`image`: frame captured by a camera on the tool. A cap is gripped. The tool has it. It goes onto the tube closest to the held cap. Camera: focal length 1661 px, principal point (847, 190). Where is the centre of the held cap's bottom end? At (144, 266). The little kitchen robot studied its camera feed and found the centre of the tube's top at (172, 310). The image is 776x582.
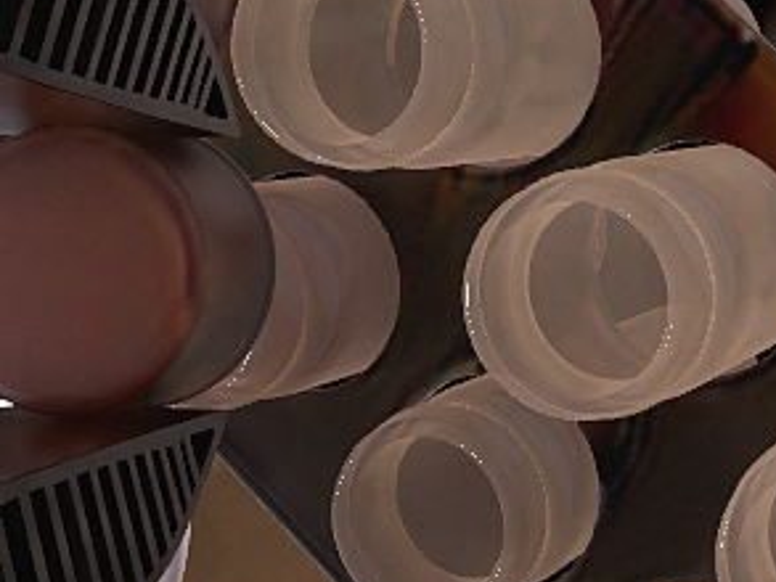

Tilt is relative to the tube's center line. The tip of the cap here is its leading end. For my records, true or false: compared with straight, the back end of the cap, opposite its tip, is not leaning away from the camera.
True

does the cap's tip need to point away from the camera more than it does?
no

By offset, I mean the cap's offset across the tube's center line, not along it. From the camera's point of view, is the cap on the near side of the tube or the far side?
The near side.

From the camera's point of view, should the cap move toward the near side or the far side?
Toward the far side.

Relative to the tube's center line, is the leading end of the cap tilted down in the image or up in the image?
Down

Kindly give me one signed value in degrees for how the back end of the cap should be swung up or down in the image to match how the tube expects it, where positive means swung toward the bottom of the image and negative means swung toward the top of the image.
+3.6°
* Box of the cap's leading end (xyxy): [12, 124, 278, 407]

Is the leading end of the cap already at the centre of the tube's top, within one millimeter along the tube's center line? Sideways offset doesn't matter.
No
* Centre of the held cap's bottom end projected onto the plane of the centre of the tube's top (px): (254, 246)
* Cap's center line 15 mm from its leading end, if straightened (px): (45, 283)
